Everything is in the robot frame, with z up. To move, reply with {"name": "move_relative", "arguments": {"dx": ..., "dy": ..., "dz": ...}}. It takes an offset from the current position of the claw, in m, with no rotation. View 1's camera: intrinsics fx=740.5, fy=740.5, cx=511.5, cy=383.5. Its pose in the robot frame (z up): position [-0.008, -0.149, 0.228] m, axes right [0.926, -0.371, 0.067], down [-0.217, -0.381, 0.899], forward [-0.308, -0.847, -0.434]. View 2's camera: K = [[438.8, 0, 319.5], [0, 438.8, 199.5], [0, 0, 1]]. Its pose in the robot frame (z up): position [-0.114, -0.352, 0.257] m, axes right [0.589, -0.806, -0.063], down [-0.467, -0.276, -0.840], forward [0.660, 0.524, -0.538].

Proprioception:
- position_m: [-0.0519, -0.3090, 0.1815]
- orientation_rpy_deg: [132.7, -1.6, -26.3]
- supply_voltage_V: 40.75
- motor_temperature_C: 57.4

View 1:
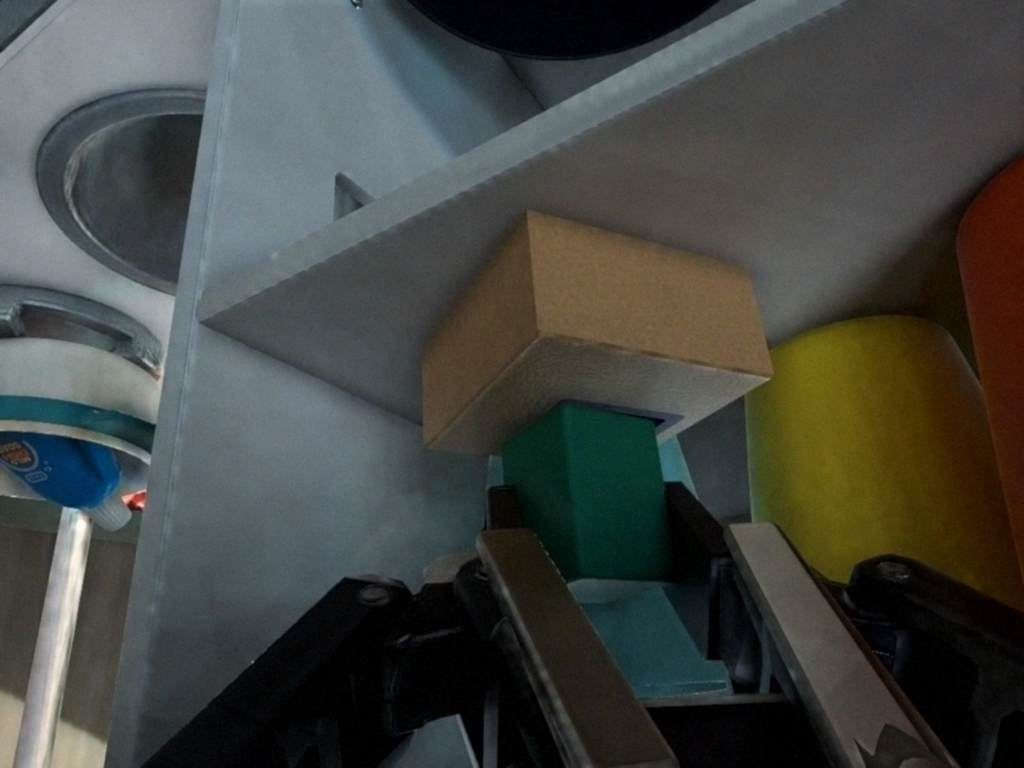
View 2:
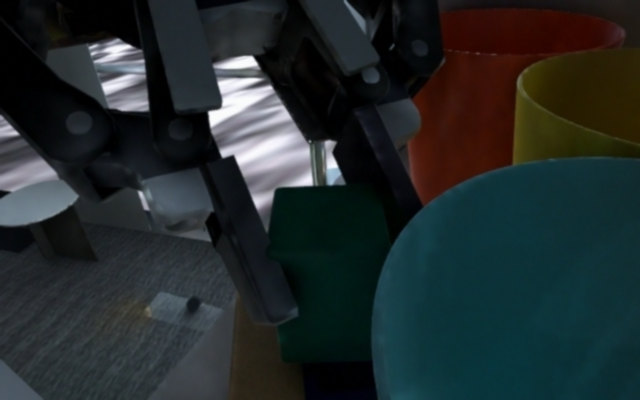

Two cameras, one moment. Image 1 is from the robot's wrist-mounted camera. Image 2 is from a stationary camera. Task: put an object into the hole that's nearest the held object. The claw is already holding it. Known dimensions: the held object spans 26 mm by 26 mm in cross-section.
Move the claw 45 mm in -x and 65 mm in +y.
{"name": "move_relative", "arguments": {"dx": -0.0450, "dy": 0.0650, "dz": 0.0000}}
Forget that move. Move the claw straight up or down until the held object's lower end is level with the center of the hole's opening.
{"name": "move_relative", "arguments": {"dx": 0.0000, "dy": 0.0000, "dz": -0.0023}}
